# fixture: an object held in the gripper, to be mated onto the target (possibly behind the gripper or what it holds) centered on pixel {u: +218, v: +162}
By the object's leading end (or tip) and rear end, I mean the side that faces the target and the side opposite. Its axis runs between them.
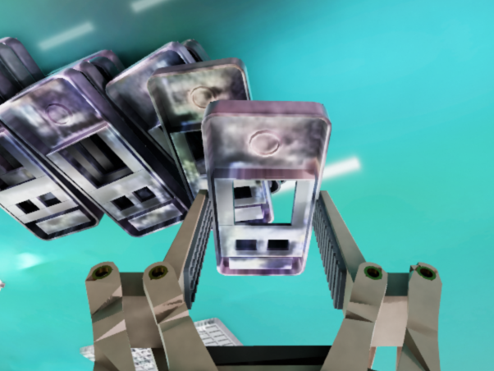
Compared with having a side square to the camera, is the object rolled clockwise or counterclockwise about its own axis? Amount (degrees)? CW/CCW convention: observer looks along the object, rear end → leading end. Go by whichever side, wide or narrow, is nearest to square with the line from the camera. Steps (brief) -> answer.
Across its leading end, its midline runs from (214, 194) to (312, 195)
Square to the camera, that would run from (214, 195) to (312, 194)
So it's rolled about 2° clockwise
=> 2° clockwise
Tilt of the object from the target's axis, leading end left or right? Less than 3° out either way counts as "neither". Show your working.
Leading end at (263, 195)
10 mm back along its center line: (263, 210)
If it were straight, that would be at (263, 209)
The difference has a component of 0.3 px right
At about 1.85 px/mm, that's 0.3 / 1.85 = 0.2 mm
Its rear end leans asin(0.2 / 10) = 1° that way, so its leading end points left
=> neither
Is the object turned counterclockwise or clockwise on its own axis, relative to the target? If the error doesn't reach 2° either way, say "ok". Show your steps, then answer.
Across its leading end, its midline runs from (214, 194) to (312, 195)
Matched to the target, that would run from (215, 200) to (312, 189)
So it's rolled about 10° clockwise
=> clockwise
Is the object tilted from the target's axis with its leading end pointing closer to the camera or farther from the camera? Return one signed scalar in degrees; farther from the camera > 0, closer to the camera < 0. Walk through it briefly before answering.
If it were straight, the object would be seen about 46° from end-on
It's seen about 50° from end-on
Its rear end leans 50 - 46 = 4° farther from the camera, so its leading end points closer to the camera
=> -4
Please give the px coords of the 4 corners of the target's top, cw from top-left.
(140, 76), (243, 61), (276, 224), (201, 232)
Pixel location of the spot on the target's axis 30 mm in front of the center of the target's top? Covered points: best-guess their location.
(212, 197)
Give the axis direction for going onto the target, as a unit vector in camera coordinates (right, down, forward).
[-0.01, -0.51, 0.86]
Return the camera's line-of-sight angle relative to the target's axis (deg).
41
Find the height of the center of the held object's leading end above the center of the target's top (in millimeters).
28.6
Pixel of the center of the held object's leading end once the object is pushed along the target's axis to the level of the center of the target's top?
(263, 162)
